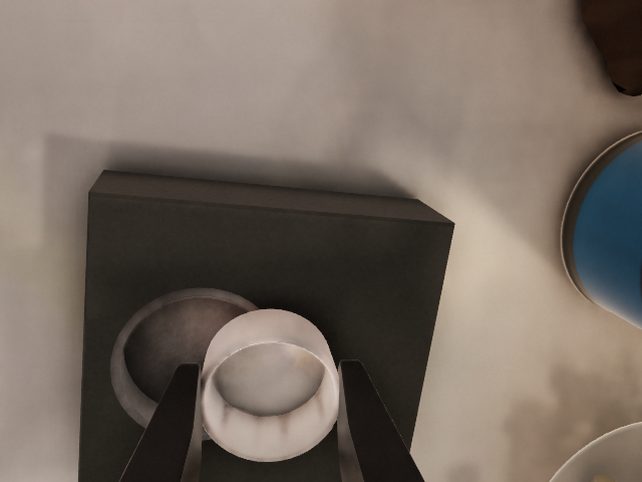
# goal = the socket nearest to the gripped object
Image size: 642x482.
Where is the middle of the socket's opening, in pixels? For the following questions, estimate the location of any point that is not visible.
(199, 367)

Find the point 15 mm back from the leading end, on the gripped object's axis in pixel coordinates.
(270, 403)

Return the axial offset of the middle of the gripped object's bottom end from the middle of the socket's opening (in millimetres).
2.7 mm

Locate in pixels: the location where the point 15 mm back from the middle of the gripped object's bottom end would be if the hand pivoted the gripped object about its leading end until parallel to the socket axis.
(278, 400)

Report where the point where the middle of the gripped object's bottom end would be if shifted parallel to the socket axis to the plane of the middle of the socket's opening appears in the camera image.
(267, 358)

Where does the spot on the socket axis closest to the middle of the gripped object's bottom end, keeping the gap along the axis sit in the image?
(199, 373)

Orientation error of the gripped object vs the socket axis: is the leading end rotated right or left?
right

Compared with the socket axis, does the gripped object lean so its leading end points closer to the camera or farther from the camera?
closer

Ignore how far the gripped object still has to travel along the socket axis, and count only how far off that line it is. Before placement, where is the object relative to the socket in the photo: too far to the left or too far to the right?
It's too far to the right.

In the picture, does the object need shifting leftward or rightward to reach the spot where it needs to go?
It needs shifting leftward.

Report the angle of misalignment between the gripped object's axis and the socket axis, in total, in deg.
5.8°
